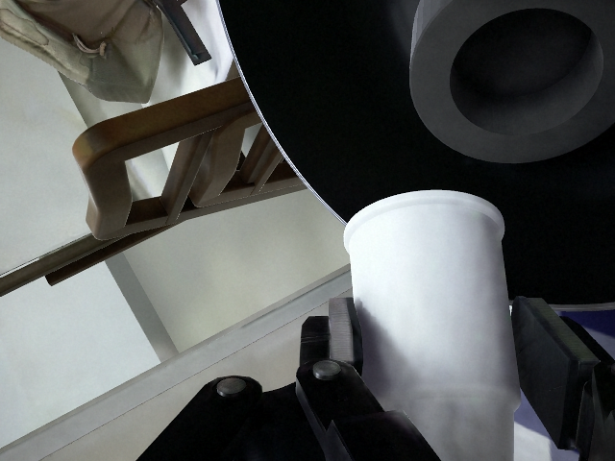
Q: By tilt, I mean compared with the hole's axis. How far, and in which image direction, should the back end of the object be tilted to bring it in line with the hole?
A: 5° to the left

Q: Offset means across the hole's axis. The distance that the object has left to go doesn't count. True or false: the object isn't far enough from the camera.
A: False

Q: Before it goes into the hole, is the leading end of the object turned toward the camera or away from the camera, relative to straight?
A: toward

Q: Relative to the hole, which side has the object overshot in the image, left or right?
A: Left

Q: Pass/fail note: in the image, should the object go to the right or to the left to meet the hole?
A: To the right

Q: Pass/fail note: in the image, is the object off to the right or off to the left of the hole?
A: Off to the left
